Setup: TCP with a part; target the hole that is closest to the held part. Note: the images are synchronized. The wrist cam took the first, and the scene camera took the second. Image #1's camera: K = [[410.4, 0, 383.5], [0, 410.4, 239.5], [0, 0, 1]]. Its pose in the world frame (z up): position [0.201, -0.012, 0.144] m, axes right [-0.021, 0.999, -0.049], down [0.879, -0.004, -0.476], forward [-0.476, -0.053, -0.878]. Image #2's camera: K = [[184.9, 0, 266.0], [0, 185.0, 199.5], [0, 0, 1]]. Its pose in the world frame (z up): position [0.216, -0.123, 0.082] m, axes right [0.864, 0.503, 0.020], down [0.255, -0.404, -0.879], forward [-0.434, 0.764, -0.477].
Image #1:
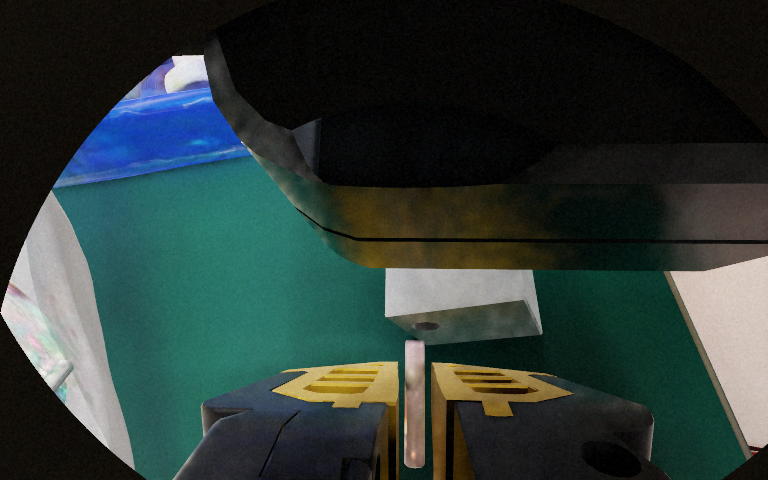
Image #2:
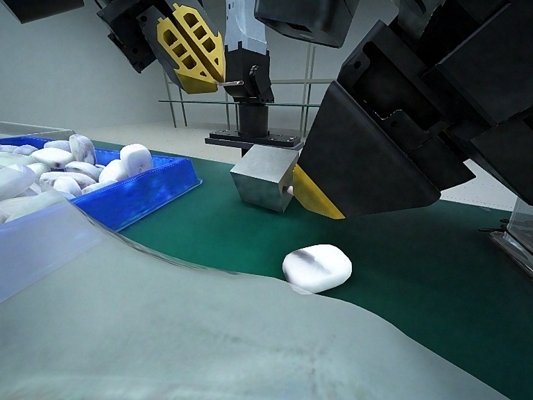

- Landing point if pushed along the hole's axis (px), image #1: [414, 324]
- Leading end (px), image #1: [414, 340]
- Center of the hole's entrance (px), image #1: [425, 326]
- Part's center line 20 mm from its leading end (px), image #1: [414, 414]
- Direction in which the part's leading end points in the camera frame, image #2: [-0.83, -0.48, 0.31]
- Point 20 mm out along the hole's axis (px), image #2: [309, 195]
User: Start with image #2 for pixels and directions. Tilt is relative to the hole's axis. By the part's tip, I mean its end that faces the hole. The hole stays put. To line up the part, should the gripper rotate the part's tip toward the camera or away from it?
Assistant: Rotate the tip 6° away from the camera.
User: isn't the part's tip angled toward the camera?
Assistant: yes
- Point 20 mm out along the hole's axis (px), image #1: [427, 397]
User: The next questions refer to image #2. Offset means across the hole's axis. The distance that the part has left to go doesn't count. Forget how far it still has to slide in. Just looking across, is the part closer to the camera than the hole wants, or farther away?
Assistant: closer
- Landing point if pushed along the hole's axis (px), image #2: [282, 187]
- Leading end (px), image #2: [288, 188]
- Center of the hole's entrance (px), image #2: [284, 188]
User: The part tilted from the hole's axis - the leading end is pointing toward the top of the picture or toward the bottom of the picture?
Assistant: Up
